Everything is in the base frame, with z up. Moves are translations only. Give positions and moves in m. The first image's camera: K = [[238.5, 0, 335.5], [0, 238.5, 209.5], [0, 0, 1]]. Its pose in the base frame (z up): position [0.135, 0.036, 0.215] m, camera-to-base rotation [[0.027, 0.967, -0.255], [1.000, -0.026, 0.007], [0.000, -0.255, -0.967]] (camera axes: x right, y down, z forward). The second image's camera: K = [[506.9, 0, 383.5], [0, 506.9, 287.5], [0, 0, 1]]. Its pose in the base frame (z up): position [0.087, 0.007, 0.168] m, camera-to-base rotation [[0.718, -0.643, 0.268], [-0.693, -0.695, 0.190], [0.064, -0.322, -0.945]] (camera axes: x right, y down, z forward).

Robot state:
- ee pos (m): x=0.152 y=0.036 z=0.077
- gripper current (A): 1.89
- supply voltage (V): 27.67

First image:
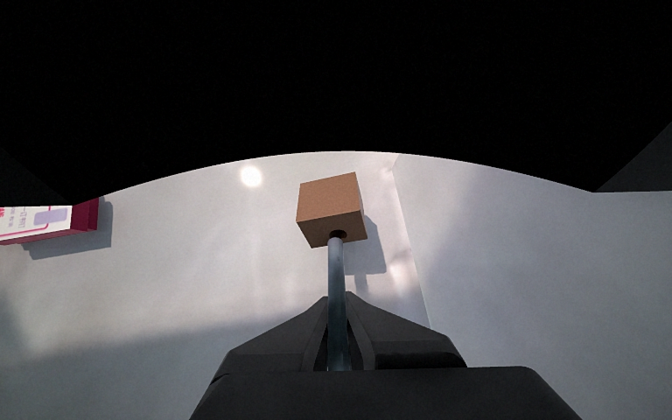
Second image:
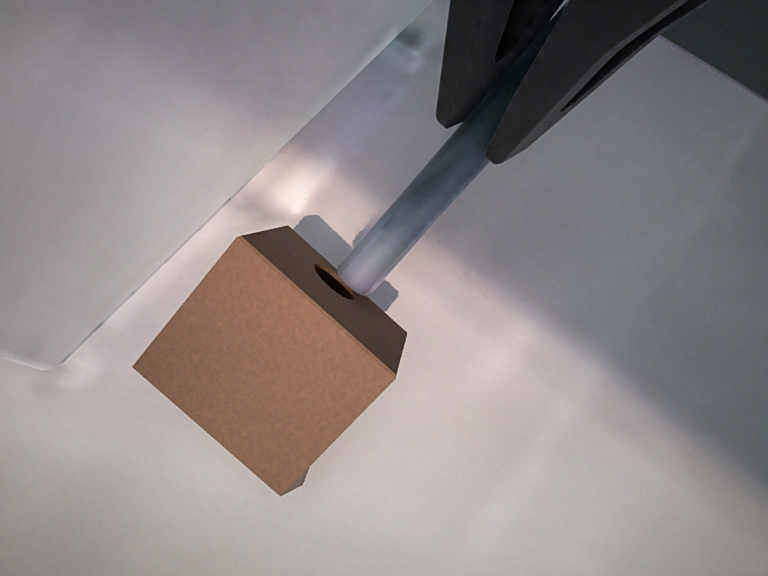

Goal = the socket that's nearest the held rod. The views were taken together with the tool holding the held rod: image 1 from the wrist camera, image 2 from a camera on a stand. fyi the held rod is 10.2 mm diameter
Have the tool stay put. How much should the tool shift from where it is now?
x=0.000 y=0.000 z=0.000

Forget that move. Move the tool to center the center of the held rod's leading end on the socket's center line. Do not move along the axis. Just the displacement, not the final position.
x=-0.003 y=0.002 z=0.005
